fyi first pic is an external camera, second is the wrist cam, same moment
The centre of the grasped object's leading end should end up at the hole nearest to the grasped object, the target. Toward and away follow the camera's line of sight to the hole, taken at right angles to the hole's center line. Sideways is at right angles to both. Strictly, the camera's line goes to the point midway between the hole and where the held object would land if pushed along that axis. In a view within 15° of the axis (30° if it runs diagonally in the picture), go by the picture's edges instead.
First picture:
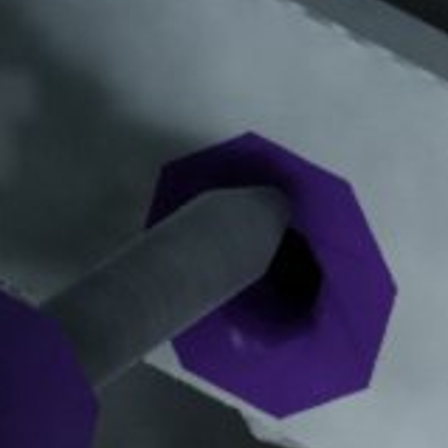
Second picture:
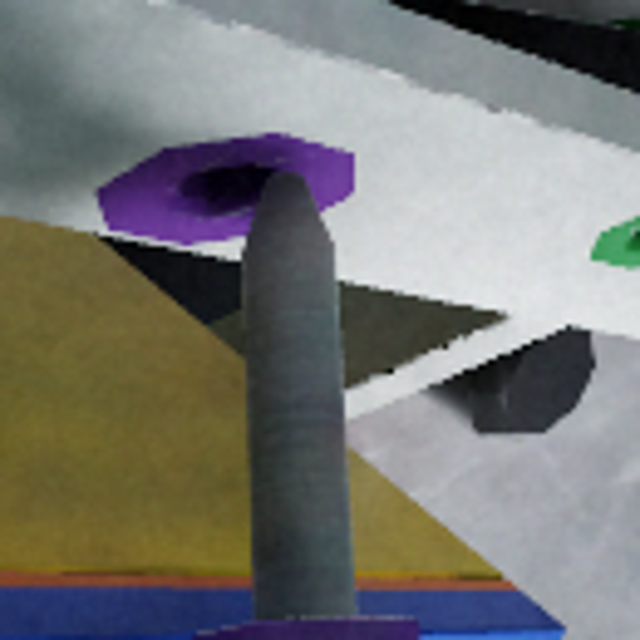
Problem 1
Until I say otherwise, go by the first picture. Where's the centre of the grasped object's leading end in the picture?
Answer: (276, 204)
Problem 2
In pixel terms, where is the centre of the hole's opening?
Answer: (265, 276)
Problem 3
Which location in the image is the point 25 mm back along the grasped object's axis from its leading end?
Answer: (35, 368)
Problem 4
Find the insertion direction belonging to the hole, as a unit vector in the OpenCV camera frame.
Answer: [0.49, -0.31, 0.81]
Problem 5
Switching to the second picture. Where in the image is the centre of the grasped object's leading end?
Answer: (285, 176)
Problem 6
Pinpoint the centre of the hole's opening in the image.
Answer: (228, 192)
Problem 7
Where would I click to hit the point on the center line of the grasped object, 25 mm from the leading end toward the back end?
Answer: (303, 574)
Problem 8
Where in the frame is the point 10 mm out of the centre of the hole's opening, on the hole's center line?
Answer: (248, 334)
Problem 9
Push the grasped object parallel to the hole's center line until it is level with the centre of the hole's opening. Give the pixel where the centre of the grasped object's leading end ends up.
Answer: (282, 160)
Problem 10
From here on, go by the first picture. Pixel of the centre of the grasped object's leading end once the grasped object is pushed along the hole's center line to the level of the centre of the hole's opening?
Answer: (286, 199)
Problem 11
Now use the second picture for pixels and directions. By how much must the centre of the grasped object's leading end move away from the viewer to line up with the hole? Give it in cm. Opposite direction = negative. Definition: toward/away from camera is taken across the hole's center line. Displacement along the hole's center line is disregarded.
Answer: 0.39
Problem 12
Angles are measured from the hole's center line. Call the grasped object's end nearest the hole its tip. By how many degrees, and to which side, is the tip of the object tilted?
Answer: 6° to the right
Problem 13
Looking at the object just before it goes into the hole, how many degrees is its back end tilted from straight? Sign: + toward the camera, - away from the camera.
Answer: -2°
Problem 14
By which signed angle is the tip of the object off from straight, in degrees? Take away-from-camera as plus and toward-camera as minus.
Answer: -2°
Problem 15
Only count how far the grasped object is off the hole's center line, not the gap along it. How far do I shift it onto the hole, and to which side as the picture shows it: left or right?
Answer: 3.8 mm to the left
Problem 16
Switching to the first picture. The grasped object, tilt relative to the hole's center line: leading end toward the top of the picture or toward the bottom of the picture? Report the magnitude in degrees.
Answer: up, 2°
